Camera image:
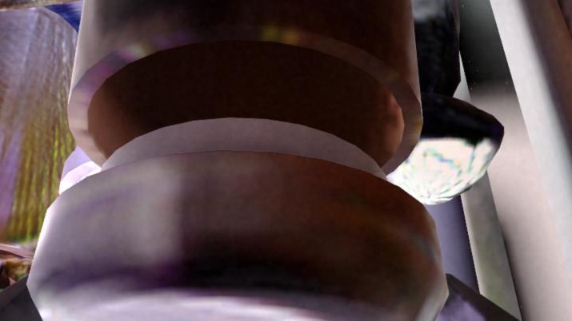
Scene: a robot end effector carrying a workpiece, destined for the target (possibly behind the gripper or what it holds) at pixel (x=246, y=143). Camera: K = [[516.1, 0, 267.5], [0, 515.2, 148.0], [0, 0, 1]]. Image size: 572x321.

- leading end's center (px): (244, 205)
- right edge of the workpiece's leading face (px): (385, 209)
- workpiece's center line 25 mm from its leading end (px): (240, 313)
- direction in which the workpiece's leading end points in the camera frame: [0.00, -0.82, 0.57]
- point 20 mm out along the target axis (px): (244, 223)
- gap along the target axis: 0.0133 m
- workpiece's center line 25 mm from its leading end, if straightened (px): (241, 316)
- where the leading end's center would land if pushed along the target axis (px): (245, 154)
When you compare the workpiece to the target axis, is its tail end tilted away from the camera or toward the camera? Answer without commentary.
toward
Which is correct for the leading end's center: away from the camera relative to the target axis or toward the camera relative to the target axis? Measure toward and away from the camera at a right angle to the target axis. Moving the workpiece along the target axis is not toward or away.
away
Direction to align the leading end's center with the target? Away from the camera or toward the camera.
toward
